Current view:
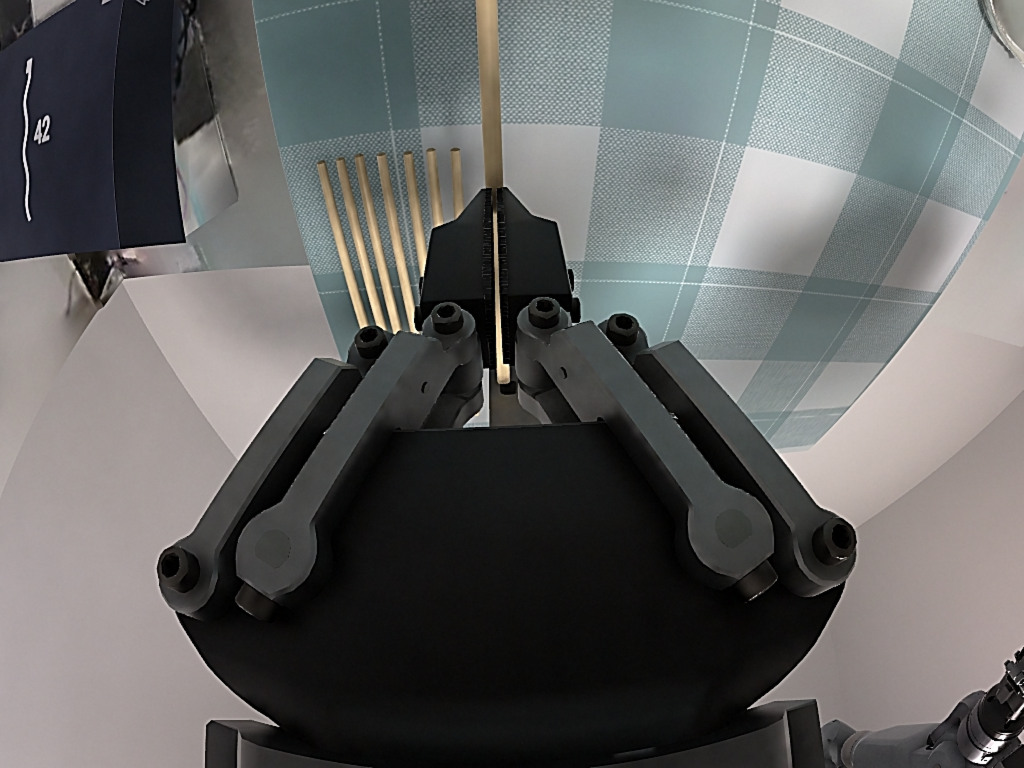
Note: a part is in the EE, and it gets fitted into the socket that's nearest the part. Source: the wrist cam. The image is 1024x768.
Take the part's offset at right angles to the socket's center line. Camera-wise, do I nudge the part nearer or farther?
nearer
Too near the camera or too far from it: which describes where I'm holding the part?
Too far from it.
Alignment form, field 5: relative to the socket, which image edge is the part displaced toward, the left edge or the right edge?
Left edge
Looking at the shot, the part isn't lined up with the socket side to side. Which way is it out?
Left
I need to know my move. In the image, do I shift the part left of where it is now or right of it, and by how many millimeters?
Right of it, 2.2 mm
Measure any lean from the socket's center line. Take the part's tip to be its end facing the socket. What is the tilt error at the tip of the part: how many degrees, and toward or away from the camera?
3° away from the camera
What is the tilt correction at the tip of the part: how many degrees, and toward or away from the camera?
3° toward the camera
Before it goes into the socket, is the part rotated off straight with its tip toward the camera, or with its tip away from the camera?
It's rotated with its tip away from the camera.
